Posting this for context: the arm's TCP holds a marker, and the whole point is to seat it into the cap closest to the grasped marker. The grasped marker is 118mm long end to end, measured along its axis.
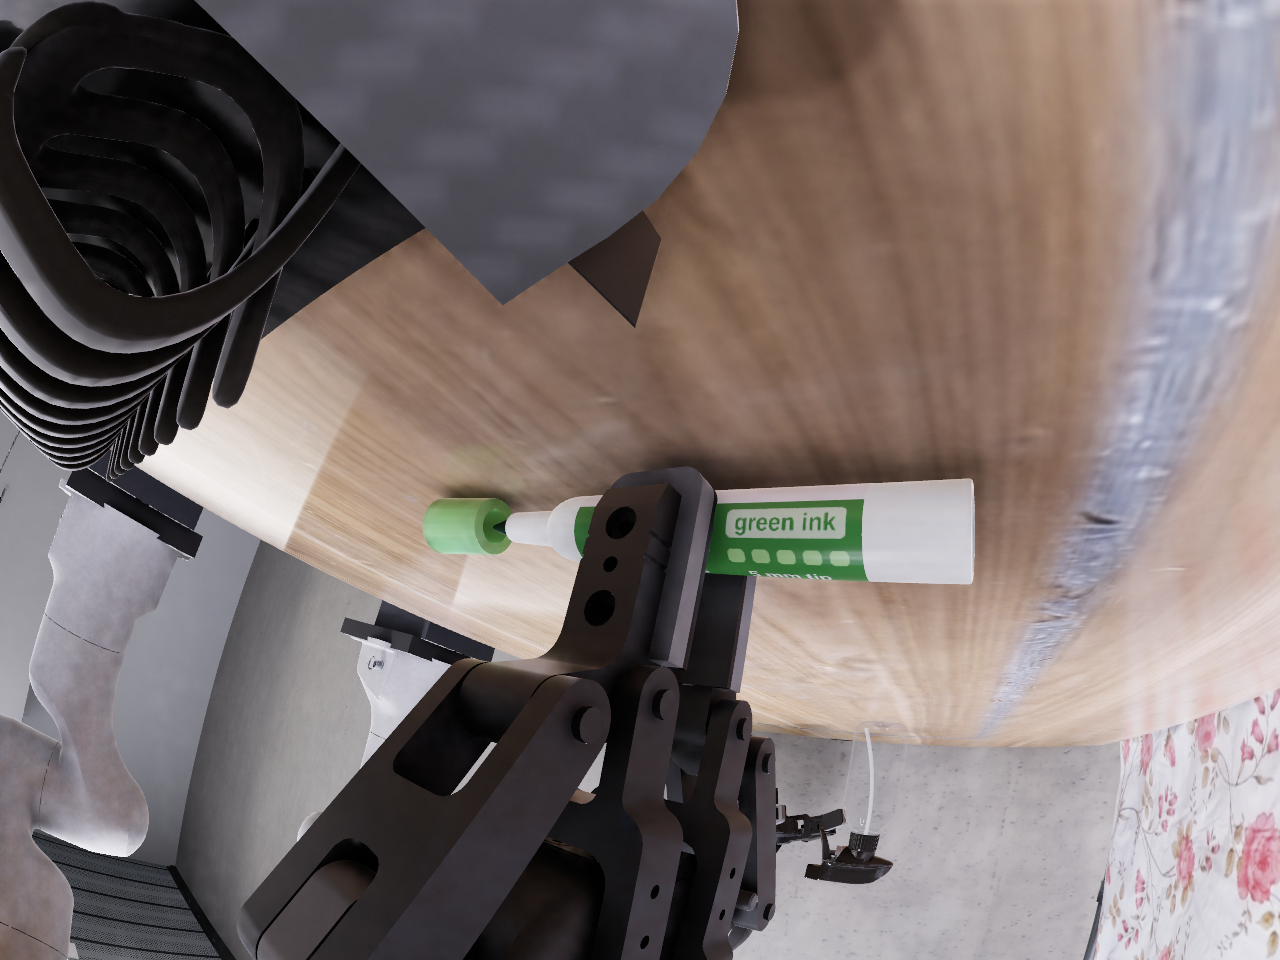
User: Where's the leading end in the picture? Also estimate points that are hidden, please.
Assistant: (497, 527)
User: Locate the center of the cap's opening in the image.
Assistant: (495, 526)
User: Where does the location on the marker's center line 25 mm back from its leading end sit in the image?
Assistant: (563, 529)
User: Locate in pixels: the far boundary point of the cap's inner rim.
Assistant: (507, 526)
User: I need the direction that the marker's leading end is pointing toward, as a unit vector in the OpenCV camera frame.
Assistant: [-0.82, 0.04, 0.57]
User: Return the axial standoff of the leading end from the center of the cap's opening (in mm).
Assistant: 1.1
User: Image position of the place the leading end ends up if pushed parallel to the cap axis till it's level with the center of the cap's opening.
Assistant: (494, 527)
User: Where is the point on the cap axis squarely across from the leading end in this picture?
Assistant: (498, 526)
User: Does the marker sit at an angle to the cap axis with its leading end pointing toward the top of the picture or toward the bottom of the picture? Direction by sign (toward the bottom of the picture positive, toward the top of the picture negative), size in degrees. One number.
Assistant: -1
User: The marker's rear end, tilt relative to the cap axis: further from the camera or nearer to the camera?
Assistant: Nearer
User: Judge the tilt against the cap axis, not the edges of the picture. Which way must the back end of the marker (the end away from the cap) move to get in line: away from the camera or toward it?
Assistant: Away from the camera
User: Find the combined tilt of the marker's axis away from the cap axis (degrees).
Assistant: 4
